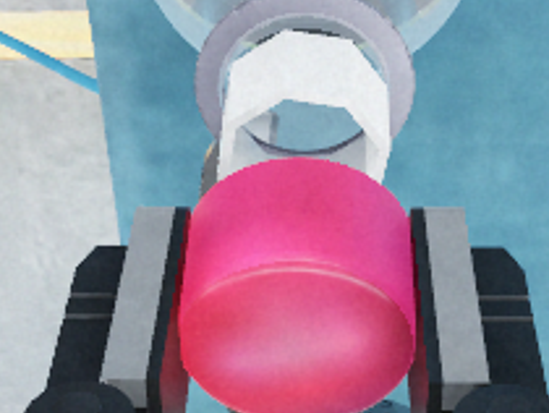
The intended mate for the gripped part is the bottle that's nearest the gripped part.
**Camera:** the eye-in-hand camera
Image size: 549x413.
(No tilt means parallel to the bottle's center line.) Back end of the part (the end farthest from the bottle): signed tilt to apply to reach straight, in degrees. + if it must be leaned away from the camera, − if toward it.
-5°
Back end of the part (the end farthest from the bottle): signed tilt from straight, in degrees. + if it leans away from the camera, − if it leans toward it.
5°
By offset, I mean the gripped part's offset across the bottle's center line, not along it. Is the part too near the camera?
No
